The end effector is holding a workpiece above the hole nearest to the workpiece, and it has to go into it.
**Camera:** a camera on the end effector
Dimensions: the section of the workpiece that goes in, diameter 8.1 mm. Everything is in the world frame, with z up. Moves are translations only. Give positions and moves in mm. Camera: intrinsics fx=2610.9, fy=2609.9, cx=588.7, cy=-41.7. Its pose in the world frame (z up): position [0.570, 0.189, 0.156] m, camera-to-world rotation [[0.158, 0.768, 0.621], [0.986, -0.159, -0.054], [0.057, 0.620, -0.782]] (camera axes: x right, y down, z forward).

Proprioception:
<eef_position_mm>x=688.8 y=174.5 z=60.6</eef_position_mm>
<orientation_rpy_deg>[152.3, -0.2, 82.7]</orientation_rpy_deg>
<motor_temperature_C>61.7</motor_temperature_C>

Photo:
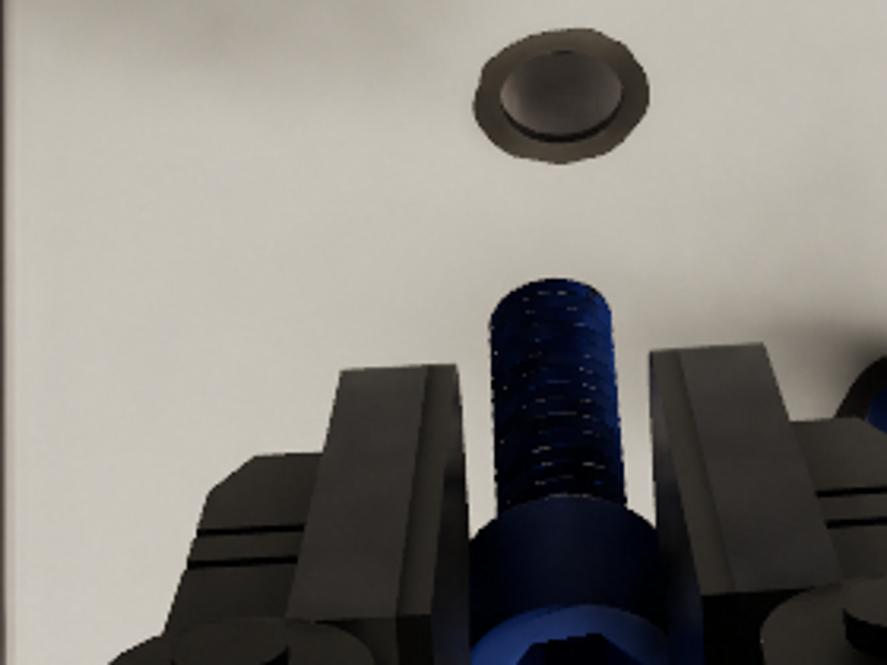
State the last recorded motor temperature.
61.7 C

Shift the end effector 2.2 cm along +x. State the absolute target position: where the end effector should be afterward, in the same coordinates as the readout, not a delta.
x=710.8 y=174.5 z=60.6
